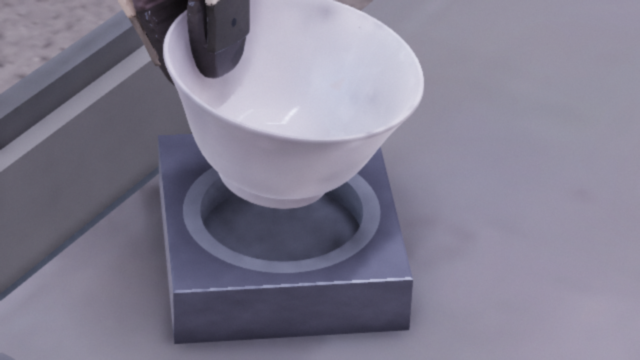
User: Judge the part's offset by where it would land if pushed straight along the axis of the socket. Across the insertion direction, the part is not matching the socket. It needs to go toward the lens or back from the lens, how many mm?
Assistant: Back from the lens, 13.1 mm.
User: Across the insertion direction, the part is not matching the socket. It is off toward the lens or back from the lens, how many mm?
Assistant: Toward the lens, 13.1 mm.
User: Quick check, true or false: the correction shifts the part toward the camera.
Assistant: False
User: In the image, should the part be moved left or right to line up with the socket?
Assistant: Right
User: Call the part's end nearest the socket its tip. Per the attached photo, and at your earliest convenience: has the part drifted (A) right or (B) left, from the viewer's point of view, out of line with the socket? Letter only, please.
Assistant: B
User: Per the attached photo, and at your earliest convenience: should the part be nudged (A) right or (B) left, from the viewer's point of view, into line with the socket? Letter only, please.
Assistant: A
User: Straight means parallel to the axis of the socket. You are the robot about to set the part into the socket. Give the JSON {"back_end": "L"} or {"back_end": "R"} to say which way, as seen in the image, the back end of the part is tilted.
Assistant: {"back_end": "R"}
